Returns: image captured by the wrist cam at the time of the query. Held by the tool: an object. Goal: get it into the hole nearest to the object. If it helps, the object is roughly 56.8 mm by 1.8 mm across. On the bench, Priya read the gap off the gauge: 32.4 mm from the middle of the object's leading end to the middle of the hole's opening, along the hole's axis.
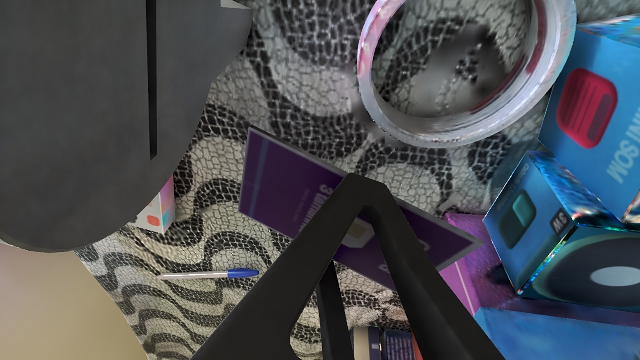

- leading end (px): (243, 175)
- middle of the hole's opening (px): (152, 85)
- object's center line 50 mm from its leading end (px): (347, 228)
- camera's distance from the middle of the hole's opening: 10.6 cm
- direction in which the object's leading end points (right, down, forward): [-0.89, -0.45, 0.02]
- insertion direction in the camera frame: [-0.93, -0.34, -0.14]
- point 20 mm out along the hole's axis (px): (214, 109)
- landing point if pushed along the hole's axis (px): (167, 148)
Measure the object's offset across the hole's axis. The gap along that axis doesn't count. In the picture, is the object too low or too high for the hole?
It's too low in the picture.
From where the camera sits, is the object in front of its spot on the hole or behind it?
behind
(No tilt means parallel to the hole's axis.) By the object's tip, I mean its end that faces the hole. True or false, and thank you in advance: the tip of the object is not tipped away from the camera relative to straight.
False
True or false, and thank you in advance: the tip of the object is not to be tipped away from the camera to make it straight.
True
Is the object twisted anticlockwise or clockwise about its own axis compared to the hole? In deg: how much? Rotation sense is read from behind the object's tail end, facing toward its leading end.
anticlockwise, 10°
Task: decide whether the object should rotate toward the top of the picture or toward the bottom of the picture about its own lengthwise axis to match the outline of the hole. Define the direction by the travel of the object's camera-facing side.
up
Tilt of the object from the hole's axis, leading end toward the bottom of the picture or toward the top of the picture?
up
